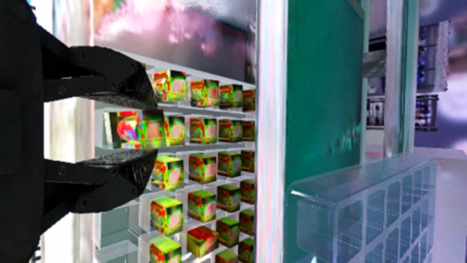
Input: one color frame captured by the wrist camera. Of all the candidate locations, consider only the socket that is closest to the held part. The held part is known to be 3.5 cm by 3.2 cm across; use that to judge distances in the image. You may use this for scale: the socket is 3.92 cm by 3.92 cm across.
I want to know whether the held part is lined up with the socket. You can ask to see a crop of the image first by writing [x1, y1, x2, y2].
[60, 70, 180, 190]
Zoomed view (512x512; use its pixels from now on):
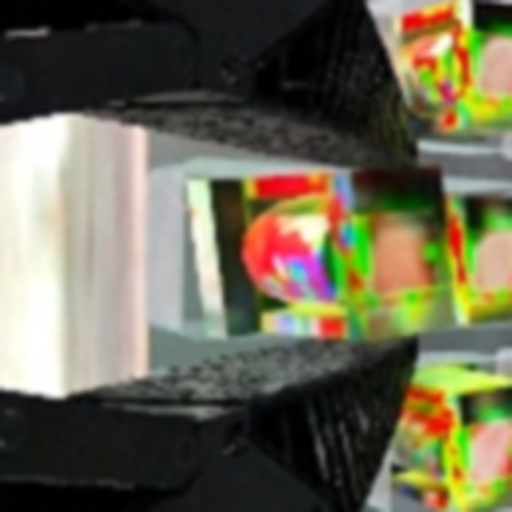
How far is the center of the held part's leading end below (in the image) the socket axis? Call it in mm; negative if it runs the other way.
-0.4
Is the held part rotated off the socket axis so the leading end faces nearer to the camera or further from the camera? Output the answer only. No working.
nearer
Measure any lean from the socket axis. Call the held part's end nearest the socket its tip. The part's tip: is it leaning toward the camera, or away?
toward
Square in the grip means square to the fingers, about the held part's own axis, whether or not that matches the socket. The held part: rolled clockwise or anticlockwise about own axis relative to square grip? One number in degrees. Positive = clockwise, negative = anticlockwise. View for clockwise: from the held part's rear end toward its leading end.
-7
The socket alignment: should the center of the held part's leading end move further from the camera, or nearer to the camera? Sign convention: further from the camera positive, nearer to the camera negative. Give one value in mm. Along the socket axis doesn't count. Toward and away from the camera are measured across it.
4.6
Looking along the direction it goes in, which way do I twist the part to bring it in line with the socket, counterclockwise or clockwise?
Twist it 8° clockwise.
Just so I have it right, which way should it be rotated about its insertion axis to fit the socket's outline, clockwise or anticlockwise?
Clockwise
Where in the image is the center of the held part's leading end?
(268, 249)
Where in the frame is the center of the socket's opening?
(279, 251)
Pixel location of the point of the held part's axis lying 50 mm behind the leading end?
(400, 251)
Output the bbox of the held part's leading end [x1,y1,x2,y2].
[188, 186, 339, 318]
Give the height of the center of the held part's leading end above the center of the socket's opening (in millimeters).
5.6 mm
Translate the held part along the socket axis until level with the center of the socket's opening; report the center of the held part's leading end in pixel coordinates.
(258, 248)
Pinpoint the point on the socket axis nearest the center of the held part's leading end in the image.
(289, 252)
